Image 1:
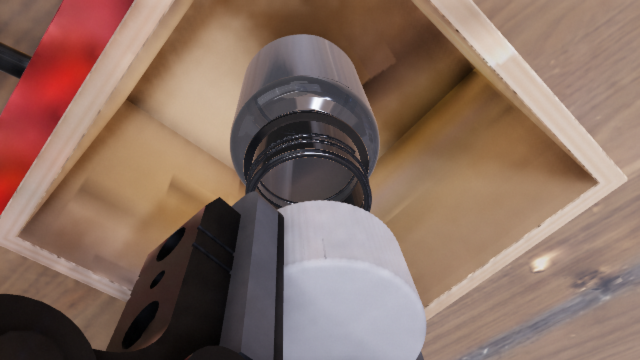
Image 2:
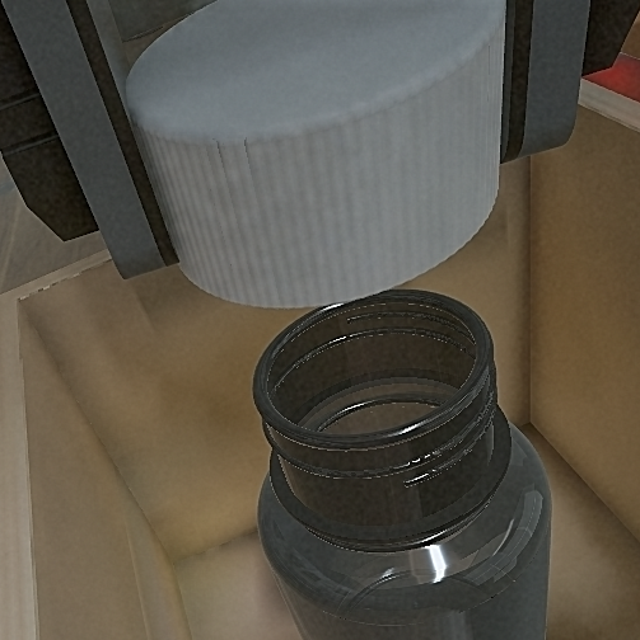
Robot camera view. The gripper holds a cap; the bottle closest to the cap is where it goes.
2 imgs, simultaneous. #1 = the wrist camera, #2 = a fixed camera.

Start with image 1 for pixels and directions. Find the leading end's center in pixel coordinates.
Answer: (316, 274)
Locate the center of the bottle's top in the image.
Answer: (309, 206)
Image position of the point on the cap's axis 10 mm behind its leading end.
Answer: (320, 308)
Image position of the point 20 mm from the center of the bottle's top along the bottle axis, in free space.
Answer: (312, 262)
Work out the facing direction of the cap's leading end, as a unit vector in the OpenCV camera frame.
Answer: [-0.09, -0.47, 0.88]
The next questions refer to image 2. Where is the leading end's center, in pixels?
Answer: (326, 205)
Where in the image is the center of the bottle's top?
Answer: (365, 357)
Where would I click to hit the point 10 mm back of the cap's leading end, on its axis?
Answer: (313, 119)
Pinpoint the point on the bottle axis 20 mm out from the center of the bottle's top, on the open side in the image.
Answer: (338, 225)
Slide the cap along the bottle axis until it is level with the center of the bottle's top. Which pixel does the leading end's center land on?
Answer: (358, 360)
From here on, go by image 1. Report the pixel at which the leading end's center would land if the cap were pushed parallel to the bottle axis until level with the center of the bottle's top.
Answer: (311, 208)
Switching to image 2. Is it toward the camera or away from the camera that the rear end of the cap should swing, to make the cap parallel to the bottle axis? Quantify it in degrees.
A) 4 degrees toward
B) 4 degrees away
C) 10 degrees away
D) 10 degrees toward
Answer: B
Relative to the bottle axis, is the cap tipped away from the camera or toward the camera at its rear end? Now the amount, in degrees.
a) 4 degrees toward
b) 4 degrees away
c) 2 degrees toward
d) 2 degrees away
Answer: a
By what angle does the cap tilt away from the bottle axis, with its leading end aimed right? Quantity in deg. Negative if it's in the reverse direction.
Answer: -3
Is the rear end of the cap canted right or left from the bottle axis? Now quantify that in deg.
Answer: 3 degrees right
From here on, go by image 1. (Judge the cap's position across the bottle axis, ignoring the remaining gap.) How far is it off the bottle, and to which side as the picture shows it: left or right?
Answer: 0.7 mm to the right
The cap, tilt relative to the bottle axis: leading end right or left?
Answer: Left
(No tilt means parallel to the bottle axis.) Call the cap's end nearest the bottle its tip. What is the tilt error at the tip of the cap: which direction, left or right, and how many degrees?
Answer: Left, 2°
